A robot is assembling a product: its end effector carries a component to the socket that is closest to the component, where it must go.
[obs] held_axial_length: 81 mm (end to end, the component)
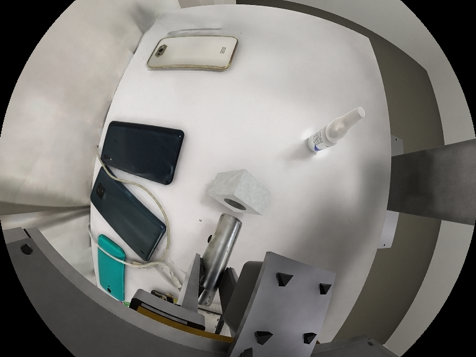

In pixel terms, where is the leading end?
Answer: (232, 219)
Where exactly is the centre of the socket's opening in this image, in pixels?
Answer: (235, 204)
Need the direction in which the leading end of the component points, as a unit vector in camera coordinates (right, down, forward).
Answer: [0.36, -0.76, 0.54]
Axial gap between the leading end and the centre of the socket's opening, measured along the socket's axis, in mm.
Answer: 14.4 mm
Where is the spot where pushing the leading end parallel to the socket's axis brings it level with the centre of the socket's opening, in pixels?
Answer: (238, 205)
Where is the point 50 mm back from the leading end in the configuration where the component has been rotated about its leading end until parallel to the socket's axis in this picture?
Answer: (210, 268)
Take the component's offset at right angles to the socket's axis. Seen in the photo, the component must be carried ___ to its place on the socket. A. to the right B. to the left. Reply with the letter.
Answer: B
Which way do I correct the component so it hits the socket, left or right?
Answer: left
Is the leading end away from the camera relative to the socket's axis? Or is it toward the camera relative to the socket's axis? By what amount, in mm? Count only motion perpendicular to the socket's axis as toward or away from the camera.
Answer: Unclear from this view: probably between 14.0 mm toward and 2.0 mm away. A closer look or another angle would help.
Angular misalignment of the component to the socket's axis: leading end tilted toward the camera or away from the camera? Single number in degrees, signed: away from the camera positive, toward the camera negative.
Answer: 10
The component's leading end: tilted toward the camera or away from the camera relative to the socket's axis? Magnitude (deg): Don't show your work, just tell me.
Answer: away, 10°
